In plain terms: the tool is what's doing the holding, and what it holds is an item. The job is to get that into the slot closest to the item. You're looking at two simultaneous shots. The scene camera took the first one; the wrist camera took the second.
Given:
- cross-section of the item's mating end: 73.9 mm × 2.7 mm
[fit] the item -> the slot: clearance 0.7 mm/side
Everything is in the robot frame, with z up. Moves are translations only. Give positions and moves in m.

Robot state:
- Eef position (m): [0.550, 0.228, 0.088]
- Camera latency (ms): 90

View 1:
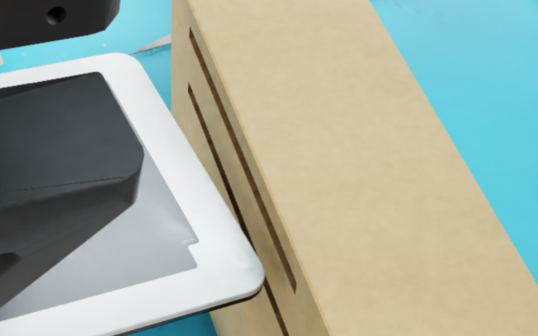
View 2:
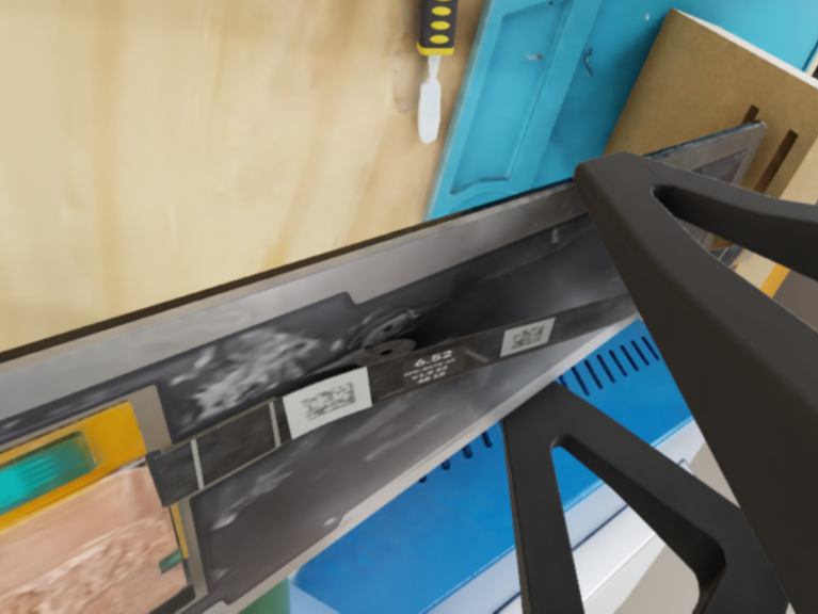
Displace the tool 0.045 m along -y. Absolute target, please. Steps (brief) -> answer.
Now at [0.550, 0.228, 0.088]
Move by [0.000, -0.045, 0.000]
x: 0.550 + 0.000 = 0.550
y: 0.228 - 0.045 = 0.183
z: 0.088 + 0.000 = 0.088
Final answer: [0.550, 0.183, 0.088]
